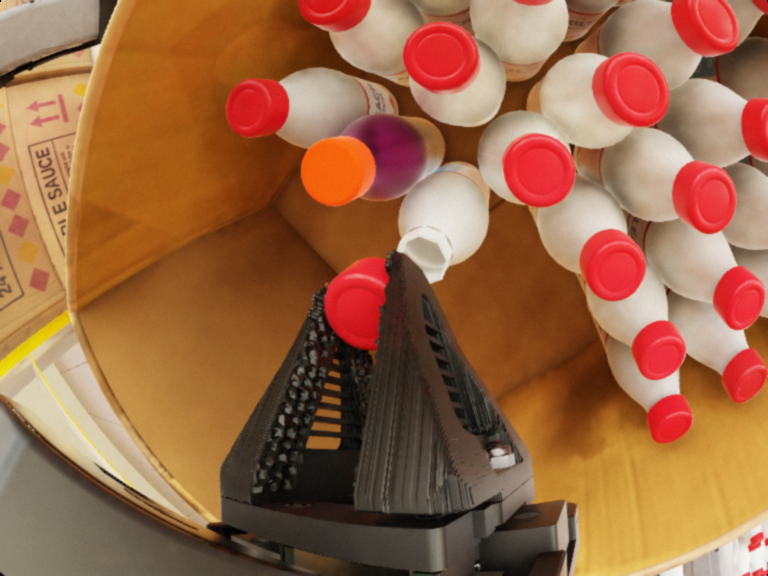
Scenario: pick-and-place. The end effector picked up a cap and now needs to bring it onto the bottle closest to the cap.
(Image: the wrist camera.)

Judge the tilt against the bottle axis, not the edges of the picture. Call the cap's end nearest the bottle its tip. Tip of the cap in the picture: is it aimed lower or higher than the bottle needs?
lower

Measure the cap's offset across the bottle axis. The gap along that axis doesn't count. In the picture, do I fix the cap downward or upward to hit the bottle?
Fix it upward in the picture.

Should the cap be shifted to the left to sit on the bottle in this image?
No

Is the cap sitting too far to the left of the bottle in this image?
Yes

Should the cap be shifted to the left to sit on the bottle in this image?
No
